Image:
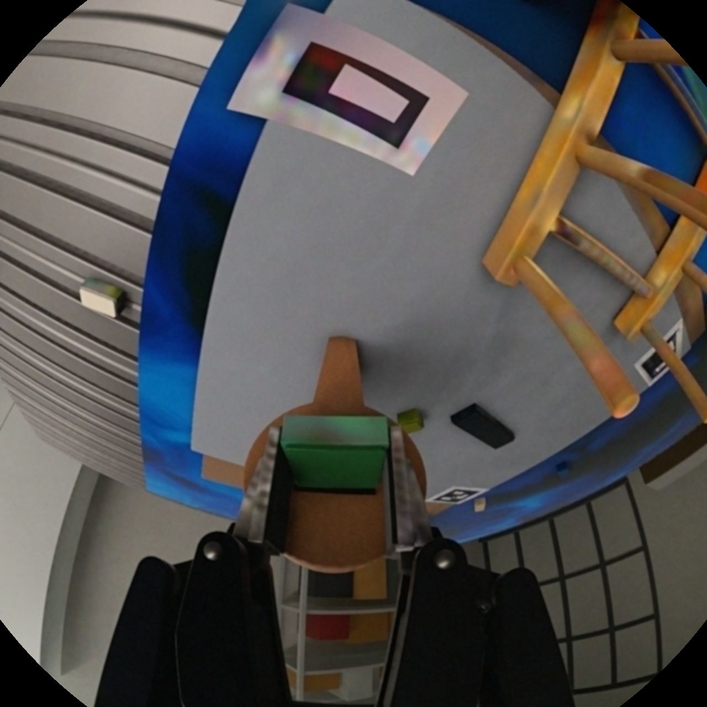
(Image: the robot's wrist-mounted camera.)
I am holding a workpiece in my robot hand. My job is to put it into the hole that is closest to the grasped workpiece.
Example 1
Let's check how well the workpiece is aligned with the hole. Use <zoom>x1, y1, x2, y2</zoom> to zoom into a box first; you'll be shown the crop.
<zoom>250, 400, 440, 590</zoom>
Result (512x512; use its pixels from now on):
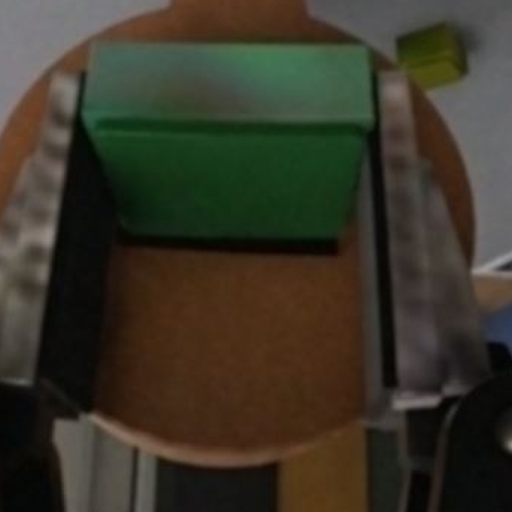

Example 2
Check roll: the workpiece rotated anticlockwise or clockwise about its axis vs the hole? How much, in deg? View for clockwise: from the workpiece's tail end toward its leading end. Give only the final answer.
1 deg anticlockwise

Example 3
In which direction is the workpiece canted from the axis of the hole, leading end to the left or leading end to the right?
Right

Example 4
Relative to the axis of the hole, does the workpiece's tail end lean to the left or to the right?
Left

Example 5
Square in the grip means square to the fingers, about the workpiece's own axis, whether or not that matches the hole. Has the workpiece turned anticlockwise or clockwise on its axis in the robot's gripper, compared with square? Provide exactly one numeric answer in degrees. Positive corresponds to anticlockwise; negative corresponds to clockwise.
1

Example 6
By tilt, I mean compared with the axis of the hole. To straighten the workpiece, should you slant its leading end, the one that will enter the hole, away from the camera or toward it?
away

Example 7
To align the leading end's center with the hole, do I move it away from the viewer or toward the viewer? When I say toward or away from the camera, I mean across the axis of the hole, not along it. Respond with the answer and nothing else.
Away

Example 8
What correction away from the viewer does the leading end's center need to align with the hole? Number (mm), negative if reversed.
1.8
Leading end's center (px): (235, 204)
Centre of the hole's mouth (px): (230, 203)
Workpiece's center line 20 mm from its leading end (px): (231, 138)
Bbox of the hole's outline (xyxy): [102, 147, 353, 256]
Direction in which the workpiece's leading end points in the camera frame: [-0.02, 0.73, 0.68]
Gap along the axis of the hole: 4.3 mm
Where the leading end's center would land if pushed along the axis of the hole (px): (233, 214)
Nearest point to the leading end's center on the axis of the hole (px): (230, 192)
